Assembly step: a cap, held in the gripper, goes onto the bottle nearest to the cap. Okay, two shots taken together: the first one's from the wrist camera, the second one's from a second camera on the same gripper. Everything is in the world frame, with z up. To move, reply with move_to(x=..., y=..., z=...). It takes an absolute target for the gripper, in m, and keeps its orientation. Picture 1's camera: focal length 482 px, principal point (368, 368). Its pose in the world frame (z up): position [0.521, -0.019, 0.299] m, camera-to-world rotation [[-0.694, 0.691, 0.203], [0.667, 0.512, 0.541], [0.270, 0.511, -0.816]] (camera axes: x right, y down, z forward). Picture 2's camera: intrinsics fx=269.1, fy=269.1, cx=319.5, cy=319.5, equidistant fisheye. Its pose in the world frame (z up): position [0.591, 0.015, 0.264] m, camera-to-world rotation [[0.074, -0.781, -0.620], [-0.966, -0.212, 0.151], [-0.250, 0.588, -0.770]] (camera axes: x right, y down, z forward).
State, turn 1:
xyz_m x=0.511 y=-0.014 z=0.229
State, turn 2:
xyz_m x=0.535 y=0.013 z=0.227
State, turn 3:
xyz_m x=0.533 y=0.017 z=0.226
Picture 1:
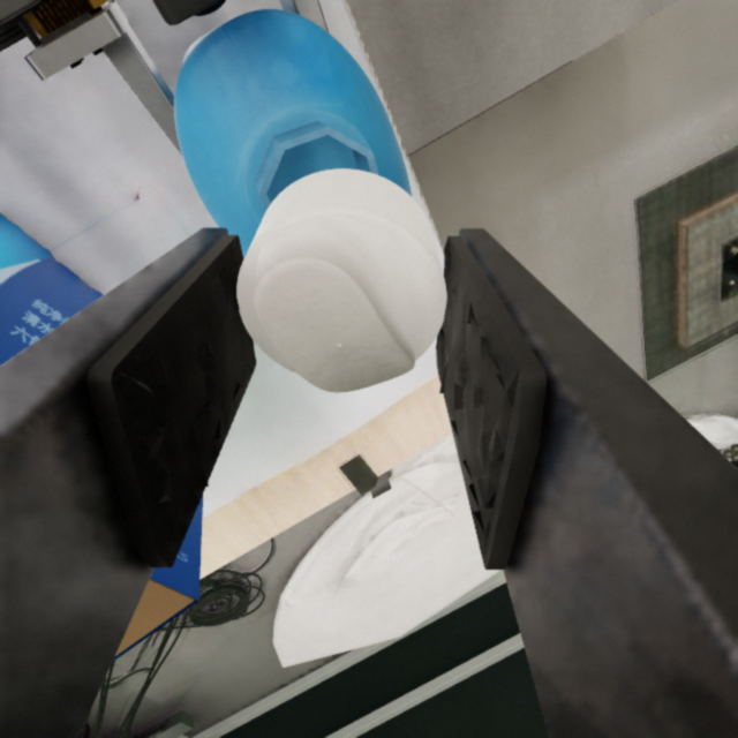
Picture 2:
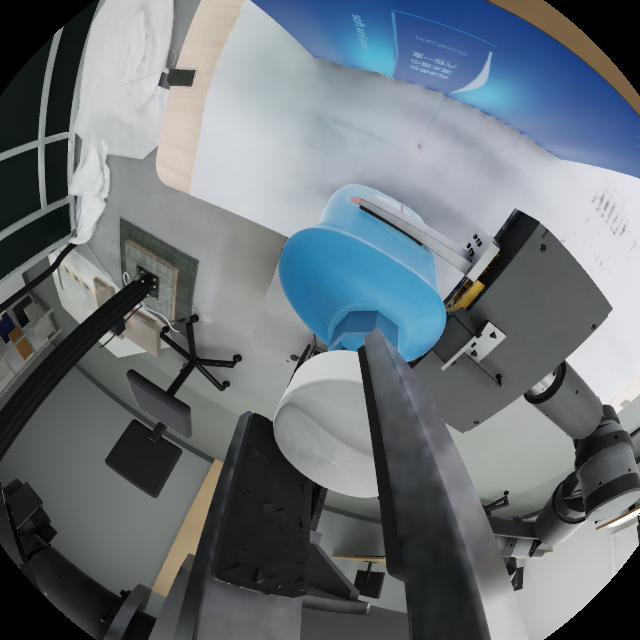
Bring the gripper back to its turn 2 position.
move_to(x=0.535, y=0.013, z=0.227)
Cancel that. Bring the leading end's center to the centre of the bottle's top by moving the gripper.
move_to(x=0.528, y=0.013, z=0.204)
